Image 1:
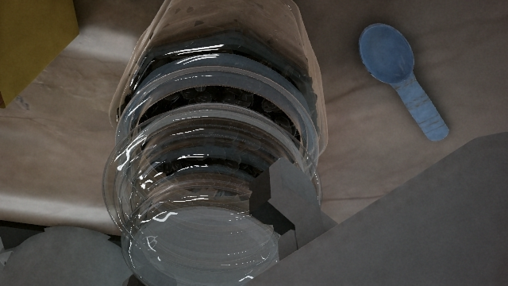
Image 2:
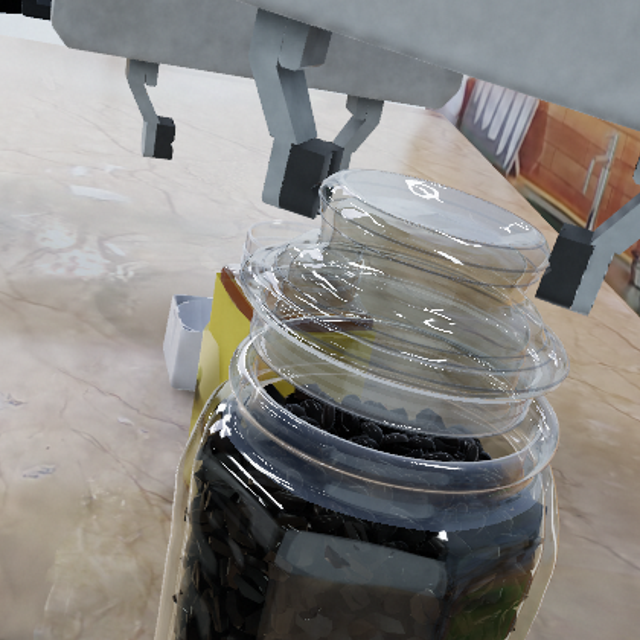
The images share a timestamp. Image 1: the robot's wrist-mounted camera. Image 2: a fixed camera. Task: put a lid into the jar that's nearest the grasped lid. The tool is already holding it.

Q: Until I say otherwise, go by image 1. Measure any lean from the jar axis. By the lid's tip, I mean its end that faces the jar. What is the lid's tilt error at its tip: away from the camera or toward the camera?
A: The tip is off by 5° away from the camera.
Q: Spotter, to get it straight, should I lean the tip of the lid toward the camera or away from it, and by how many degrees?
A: Toward the camera, 5°
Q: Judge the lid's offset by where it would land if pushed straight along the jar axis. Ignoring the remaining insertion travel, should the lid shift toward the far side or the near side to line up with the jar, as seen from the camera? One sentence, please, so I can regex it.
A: It should shift toward the near side.
